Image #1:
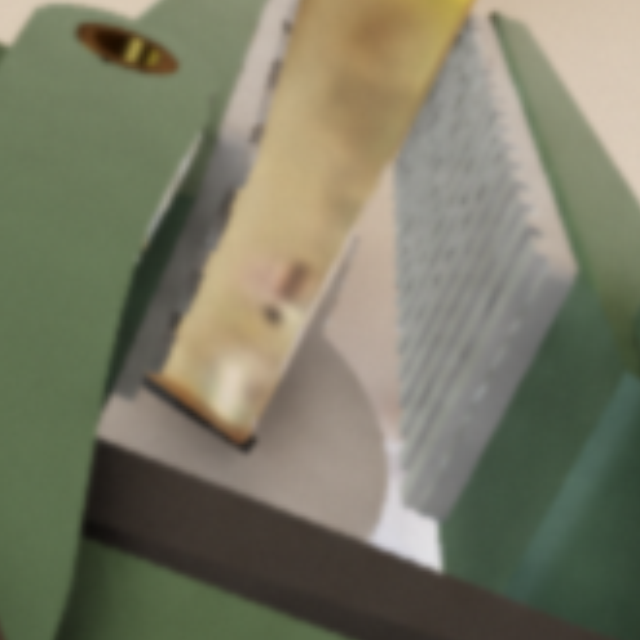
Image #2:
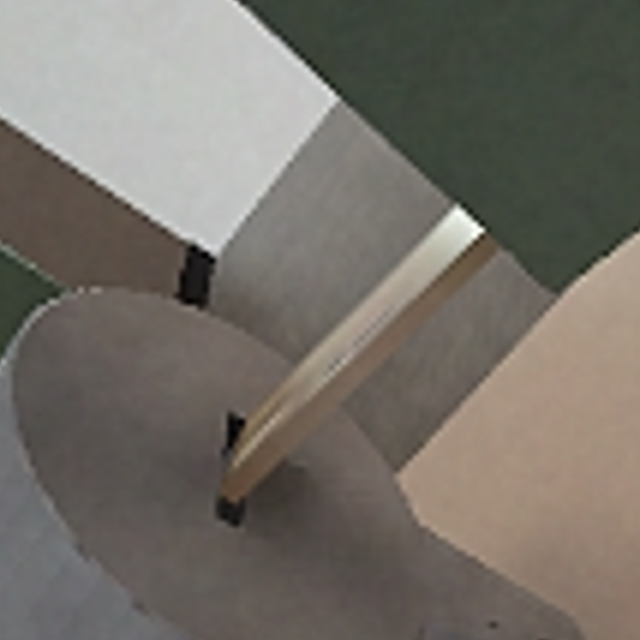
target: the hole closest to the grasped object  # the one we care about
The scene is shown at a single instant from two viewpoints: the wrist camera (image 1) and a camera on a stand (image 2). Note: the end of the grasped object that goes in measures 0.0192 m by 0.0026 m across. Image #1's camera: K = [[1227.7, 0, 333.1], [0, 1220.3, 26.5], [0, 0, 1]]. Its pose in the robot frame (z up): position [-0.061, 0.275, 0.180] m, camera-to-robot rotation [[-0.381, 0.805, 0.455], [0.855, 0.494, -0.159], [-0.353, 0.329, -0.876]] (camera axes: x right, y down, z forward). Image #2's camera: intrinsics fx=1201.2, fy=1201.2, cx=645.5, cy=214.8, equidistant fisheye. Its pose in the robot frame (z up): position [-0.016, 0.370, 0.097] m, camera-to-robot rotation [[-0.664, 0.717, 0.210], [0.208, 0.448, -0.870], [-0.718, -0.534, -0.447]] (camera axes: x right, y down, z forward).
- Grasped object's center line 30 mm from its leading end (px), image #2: (406, 294)
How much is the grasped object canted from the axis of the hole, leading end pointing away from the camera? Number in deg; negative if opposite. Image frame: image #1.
-6
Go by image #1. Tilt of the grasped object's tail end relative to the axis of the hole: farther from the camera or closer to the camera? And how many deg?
Farther, 6°
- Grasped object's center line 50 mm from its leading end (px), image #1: (330, 103)
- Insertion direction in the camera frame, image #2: [-0.66, 0.72, 0.21]
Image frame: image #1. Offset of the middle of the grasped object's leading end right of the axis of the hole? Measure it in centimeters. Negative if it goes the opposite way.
0.0
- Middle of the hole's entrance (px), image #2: (234, 467)
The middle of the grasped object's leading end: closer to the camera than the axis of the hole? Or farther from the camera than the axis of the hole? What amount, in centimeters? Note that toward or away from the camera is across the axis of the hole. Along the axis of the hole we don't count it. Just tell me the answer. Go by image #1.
0.0 cm
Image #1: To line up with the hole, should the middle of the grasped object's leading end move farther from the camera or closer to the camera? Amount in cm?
0.0 cm
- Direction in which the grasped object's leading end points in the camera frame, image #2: [-0.72, 0.68, 0.14]
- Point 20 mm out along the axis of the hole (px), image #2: (329, 353)
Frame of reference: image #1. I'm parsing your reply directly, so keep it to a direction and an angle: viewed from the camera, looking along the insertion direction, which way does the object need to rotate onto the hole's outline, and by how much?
counterclockwise 11°
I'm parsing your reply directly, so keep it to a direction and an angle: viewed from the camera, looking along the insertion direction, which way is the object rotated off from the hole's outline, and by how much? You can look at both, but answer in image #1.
clockwise 11°
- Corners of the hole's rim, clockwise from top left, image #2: (229, 411), (251, 424), (241, 530), (215, 516)
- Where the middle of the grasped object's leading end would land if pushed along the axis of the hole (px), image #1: (189, 406)
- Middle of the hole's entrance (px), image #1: (191, 407)
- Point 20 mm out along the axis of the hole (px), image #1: (241, 305)
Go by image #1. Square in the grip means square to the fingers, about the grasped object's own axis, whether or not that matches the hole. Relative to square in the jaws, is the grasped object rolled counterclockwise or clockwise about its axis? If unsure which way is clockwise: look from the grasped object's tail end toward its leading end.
Clockwise
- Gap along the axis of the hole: 0.1 cm
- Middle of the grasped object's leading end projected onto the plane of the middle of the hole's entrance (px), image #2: (234, 466)
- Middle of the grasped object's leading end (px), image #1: (190, 403)
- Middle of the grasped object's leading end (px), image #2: (237, 462)
